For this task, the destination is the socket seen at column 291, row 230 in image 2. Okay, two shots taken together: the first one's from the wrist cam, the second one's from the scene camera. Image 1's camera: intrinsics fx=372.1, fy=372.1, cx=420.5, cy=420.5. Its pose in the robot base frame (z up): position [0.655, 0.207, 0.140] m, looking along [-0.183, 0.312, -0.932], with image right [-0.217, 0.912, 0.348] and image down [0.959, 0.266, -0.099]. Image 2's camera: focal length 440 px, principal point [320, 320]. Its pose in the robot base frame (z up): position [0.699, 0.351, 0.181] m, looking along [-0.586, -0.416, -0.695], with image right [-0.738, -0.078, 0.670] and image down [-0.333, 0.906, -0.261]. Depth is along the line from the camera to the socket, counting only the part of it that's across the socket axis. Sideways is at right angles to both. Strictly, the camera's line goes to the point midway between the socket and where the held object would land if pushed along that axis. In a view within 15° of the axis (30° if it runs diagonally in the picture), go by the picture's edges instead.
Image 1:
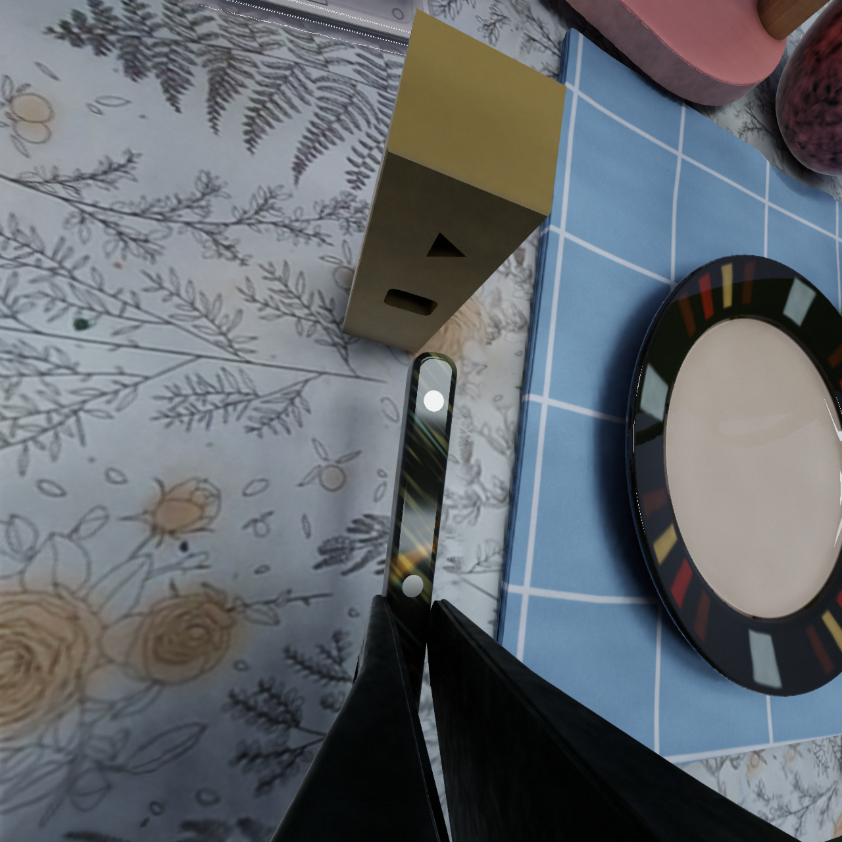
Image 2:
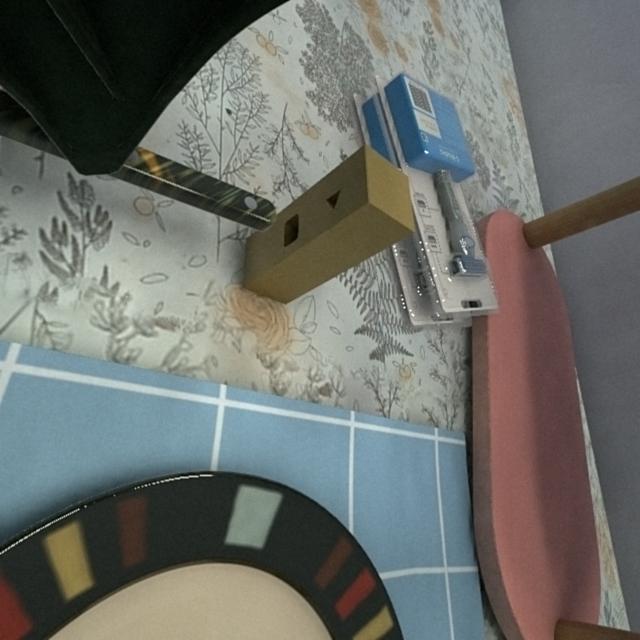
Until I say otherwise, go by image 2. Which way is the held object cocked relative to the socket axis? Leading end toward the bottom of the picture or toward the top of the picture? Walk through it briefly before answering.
Leading end at [272, 218]
50 mm back along its center line: [153, 172]
If it were straight, that would be at [158, 158]
The difference has a component of 13.9 px toward the bottom of the picture
At about 2.87 px/mm, that's 13.9 / 2.87 = 4.8 mm
Its rear end leans asin(4.8 / 50) = 6° that way, so its leading end points toward the top of the picture
So: Up
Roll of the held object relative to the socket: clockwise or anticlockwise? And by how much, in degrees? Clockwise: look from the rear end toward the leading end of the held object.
1° clockwise
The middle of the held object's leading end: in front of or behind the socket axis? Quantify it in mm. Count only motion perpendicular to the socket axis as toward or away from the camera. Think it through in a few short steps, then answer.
Image 2: leading end at [272, 218], socket at [291, 230]
Image 1: leading end at [434, 354], socket at [410, 302]
Let g be the gap along the axis, d the offset away from image 2's camera, and s the offset downward in image 2
s ≈ -0.7 mm
In image 2 it looks 9.1 mm out along the axis: 0.87 g + 0.49 d = 9.1
In image 1 it looks 8.8 mm across the axis (right is positive): -0.81 d + 0.59 s = 8.8
Solving: g = 16.9 mm, d = -11.4 mm
So: 11.4 mm in front
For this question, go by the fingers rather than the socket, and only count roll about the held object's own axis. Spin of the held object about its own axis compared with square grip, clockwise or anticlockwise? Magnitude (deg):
6° clockwise
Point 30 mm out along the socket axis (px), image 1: [392, 401]
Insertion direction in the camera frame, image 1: [0.17, -0.97, 0.17]
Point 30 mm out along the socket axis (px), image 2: [235, 201]
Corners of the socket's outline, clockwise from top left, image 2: [284, 222], [299, 211], [298, 238], [283, 248]
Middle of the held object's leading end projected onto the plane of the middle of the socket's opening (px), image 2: [303, 234]
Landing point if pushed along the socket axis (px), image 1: [443, 297]
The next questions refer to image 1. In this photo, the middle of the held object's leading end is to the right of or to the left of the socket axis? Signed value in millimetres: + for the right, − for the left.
+9.1
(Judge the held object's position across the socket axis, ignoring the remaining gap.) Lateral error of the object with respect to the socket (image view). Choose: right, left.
Right
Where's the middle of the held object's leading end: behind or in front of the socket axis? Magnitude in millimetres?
6.9 mm in front
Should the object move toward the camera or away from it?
away
